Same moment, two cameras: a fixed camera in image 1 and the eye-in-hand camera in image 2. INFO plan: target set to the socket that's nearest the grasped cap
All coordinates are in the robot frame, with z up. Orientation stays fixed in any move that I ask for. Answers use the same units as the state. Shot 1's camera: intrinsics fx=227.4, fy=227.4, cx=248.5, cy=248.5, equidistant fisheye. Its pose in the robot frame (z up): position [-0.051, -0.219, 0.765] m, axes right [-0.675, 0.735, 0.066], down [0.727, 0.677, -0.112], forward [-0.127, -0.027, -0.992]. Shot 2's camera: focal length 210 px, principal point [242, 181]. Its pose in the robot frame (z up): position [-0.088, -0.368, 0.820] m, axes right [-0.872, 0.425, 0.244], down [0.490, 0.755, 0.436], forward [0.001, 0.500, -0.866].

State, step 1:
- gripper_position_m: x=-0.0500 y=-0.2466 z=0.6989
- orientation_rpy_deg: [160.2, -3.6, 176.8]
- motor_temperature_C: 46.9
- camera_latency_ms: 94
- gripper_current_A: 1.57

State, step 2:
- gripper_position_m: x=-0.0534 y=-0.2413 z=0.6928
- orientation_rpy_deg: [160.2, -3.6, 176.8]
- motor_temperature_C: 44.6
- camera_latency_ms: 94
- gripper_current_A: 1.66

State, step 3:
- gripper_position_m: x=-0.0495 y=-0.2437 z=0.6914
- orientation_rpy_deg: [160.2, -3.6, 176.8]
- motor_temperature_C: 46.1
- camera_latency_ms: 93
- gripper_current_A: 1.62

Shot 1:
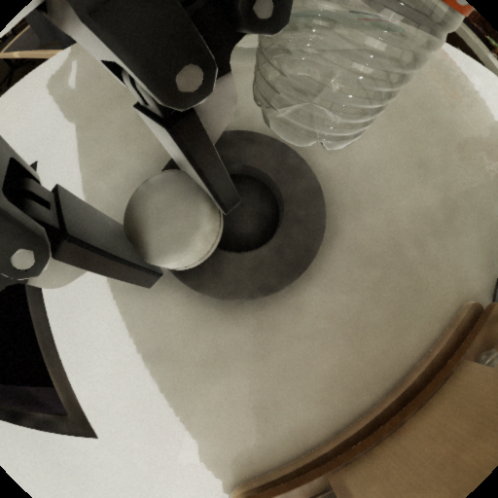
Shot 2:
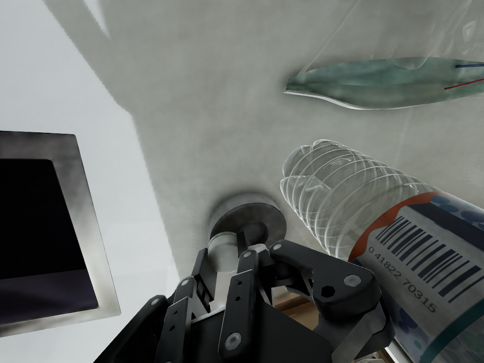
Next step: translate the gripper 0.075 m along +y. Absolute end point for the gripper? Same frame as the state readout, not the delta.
x=-0.0495 y=-0.1687 z=0.6914
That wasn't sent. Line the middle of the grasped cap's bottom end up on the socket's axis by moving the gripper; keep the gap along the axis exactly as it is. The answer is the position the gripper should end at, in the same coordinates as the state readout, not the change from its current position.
x=-0.0697 y=-0.2352 z=0.6914
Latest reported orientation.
[160.2, -3.6, 176.8]
